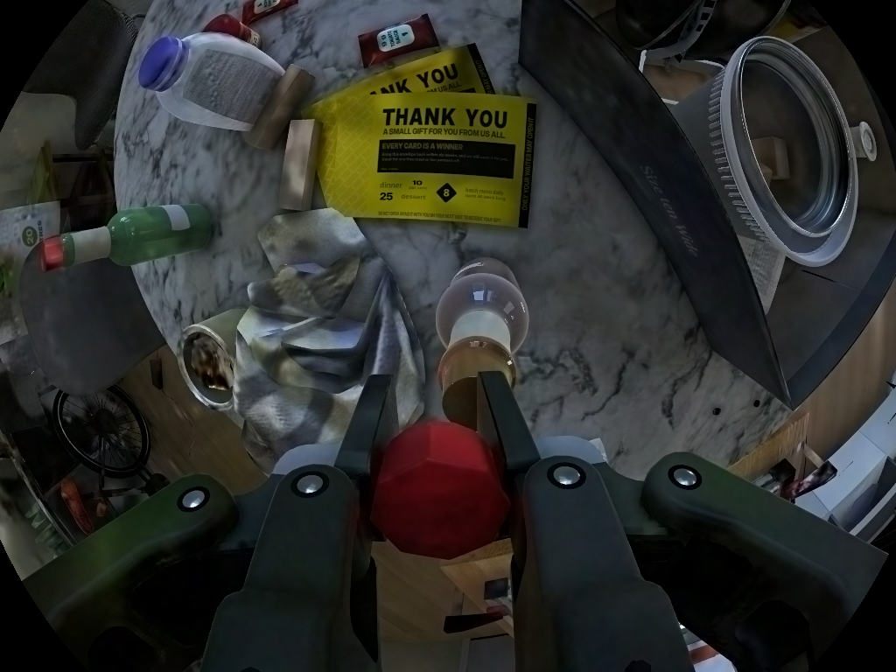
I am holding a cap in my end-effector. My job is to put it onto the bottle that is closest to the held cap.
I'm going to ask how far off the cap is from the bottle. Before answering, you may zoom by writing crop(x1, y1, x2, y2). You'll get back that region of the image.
crop(350, 310, 630, 590)
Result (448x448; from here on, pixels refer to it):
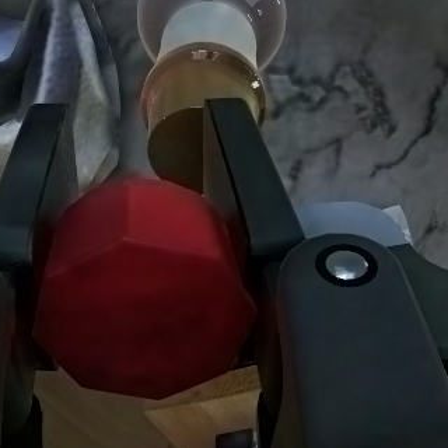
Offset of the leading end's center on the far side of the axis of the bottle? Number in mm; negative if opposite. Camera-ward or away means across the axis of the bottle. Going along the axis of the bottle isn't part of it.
-0.6
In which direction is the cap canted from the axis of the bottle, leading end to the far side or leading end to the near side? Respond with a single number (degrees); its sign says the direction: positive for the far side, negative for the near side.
9
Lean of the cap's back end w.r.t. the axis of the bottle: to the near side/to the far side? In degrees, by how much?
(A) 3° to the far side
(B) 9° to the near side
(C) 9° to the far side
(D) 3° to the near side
B
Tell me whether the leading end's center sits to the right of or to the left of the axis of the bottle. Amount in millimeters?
5.7 mm left
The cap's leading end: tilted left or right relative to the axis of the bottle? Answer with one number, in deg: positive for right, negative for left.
-8
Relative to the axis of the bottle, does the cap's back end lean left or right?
right
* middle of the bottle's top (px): (198, 153)
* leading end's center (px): (142, 258)
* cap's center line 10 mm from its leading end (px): (142, 305)
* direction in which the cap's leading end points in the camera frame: [-0.03, -0.19, 0.98]
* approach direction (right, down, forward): [0.12, -0.32, 0.94]
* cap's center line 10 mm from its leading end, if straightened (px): (129, 313)
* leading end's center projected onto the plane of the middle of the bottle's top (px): (166, 145)
